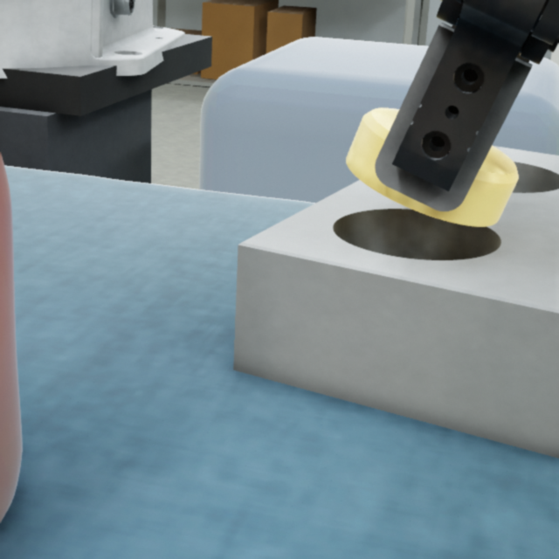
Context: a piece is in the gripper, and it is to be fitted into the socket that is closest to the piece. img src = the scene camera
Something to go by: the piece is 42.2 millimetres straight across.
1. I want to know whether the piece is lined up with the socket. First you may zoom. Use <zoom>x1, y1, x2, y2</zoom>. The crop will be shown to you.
<zoom>210, 80, 550, 420</zoom>
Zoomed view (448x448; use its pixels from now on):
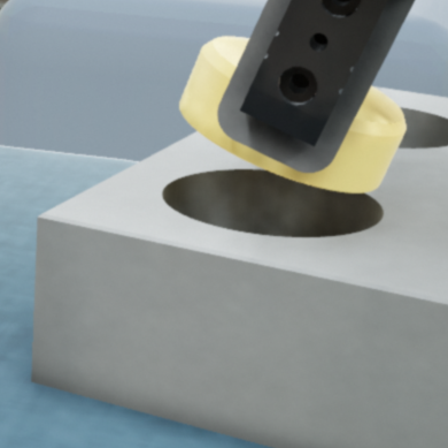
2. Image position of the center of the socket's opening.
[272, 201]
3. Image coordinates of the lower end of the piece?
[278, 144]
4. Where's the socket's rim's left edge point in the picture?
[162, 190]
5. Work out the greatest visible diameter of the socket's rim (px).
222
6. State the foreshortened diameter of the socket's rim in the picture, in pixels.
65
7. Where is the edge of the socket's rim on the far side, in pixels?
[275, 170]
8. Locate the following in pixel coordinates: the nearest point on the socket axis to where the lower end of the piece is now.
[277, 145]
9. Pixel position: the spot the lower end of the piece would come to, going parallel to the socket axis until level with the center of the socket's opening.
[273, 200]
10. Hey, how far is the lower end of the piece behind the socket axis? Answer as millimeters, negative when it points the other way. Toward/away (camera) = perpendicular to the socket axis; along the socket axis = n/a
0.4
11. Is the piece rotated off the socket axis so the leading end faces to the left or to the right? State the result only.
Left
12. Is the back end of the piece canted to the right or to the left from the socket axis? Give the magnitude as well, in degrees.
15 deg right
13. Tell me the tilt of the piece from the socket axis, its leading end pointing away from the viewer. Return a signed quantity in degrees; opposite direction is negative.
1
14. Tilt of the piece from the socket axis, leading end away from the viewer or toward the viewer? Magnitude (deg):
1 deg away
